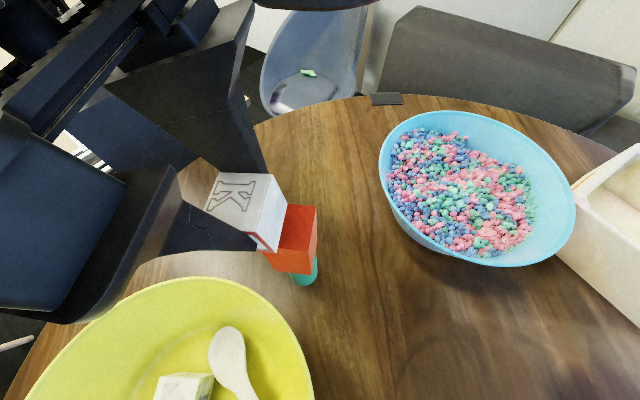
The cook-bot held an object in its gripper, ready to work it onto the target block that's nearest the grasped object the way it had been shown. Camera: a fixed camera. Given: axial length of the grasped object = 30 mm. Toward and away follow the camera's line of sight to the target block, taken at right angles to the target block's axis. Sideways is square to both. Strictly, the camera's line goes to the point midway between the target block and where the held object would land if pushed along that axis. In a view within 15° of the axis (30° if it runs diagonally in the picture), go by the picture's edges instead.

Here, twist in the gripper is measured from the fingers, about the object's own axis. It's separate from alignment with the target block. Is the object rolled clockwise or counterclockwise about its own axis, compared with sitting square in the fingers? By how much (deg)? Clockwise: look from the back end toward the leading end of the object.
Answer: Clockwise, 1.2°
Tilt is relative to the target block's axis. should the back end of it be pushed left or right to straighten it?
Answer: right
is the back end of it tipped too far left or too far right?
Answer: left
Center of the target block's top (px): (287, 224)
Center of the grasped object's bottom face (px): (258, 225)
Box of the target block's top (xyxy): [256, 199, 316, 252]
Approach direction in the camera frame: [-0.01, 0.49, 0.87]
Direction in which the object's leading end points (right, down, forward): [0.12, 0.49, 0.86]
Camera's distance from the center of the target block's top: 14.2 cm
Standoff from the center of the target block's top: 4.4 mm
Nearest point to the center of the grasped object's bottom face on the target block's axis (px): (286, 221)
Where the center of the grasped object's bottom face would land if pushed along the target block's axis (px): (260, 228)
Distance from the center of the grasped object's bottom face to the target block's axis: 16.0 mm
